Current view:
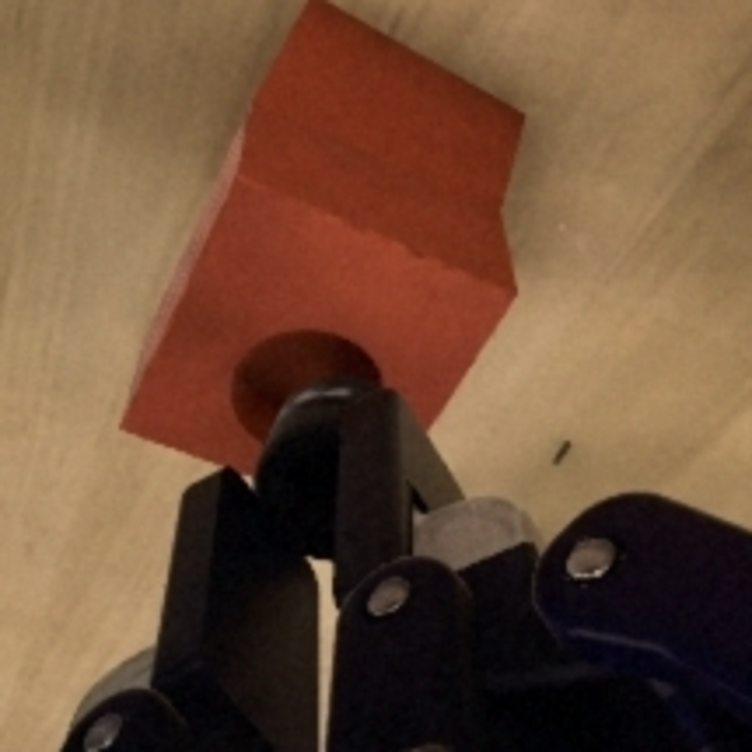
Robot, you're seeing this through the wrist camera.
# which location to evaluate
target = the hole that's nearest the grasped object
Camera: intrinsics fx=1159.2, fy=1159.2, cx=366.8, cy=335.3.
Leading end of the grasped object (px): [344, 442]
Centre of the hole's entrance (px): [307, 395]
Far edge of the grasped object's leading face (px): [338, 507]
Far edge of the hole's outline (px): [305, 456]
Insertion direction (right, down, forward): [0.00, -0.55, 0.83]
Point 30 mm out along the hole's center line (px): [298, 532]
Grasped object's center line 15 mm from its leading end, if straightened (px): [342, 515]
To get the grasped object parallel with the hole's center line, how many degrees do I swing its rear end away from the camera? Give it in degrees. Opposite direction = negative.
14
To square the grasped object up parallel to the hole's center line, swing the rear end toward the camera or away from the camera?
Away
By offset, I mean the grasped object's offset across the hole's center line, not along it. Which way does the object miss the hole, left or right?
right
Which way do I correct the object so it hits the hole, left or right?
left
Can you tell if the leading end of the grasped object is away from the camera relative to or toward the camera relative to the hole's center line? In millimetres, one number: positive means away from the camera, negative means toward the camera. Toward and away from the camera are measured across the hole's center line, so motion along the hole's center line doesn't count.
-2
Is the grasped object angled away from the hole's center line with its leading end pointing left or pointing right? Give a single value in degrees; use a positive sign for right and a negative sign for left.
6
